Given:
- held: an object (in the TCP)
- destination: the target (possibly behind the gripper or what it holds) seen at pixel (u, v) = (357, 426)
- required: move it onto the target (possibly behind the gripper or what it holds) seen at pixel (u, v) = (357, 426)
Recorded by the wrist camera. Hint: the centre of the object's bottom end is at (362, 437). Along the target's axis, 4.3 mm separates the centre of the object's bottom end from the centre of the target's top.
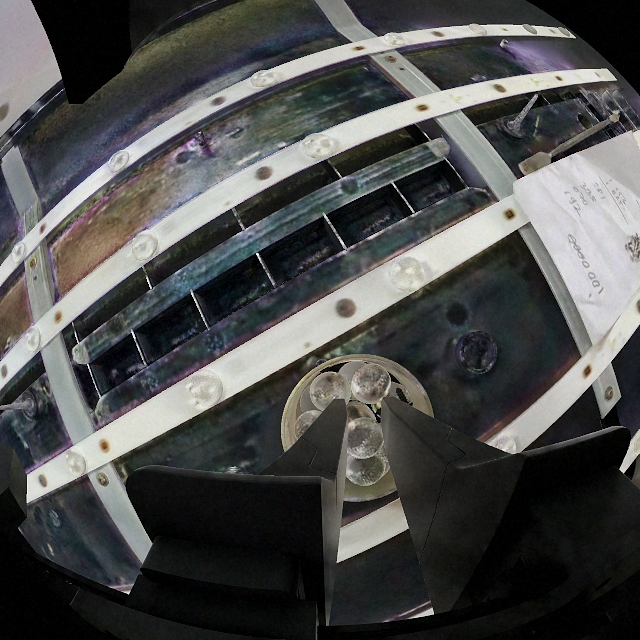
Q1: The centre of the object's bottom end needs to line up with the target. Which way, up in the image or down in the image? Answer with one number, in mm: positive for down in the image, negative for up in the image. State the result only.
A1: -3.3
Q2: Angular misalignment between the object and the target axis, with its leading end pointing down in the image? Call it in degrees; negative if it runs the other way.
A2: 0
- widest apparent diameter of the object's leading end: 43 px
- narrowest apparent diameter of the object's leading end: 40 px
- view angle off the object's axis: 16 degrees
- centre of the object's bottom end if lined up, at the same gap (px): (358, 429)
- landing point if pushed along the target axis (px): (361, 435)
